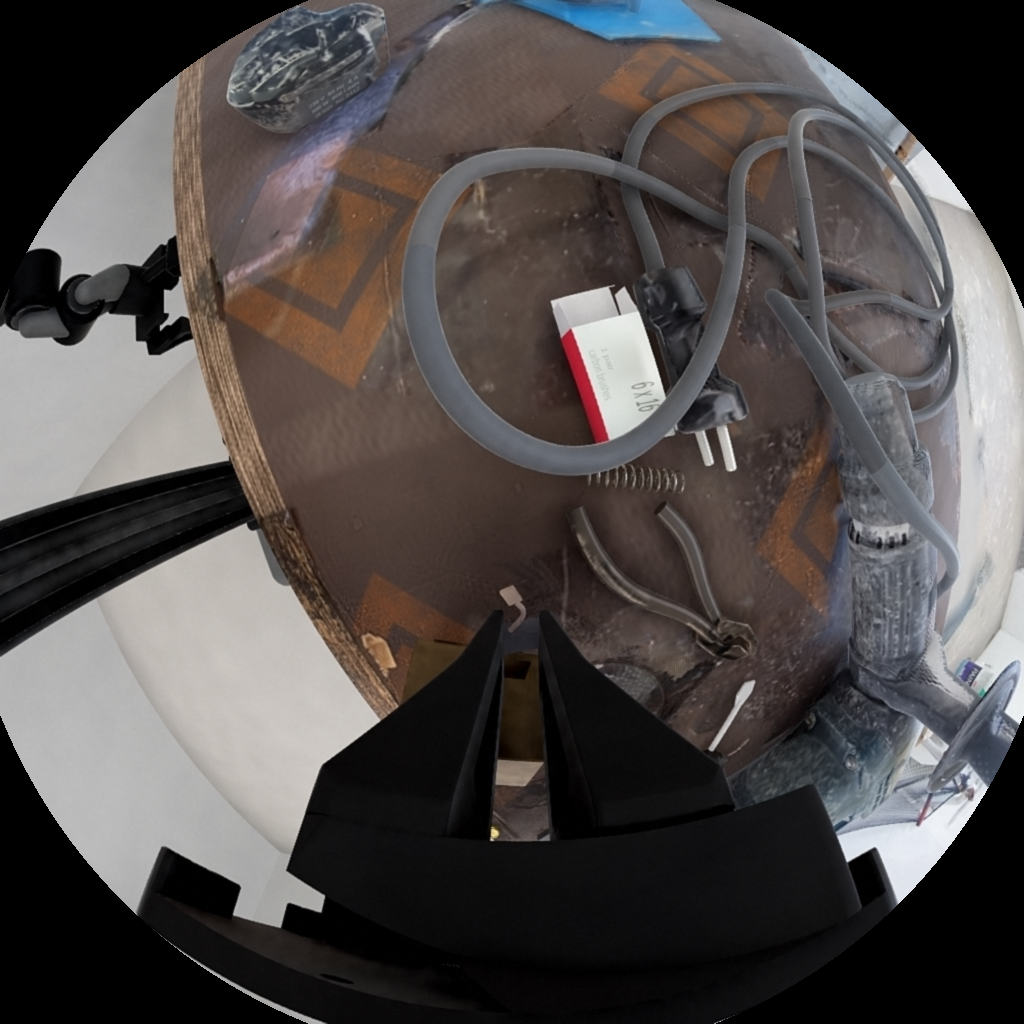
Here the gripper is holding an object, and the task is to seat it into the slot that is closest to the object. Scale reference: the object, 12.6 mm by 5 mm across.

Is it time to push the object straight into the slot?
No. Tilt the object's tail end 9° to the right and 5° away from the viewer, pivoting on its leading end. Twist it 14° clockwise, as seen from its tail end. Move the object 1.8 mm to the left. Then push it straight in.

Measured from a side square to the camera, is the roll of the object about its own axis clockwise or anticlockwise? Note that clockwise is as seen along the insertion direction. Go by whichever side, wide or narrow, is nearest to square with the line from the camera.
Anticlockwise

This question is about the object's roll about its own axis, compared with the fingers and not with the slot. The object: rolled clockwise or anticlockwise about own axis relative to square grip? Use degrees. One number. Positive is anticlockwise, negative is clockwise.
12

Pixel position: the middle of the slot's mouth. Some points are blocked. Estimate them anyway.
(509, 668)

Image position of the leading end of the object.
(521, 645)

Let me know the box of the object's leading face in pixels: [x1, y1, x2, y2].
[500, 635, 542, 655]

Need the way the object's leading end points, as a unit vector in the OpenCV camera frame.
[0.04, 0.78, 0.63]

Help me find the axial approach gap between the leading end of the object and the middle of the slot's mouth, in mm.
15.2

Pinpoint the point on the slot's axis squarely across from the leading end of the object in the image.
(515, 644)
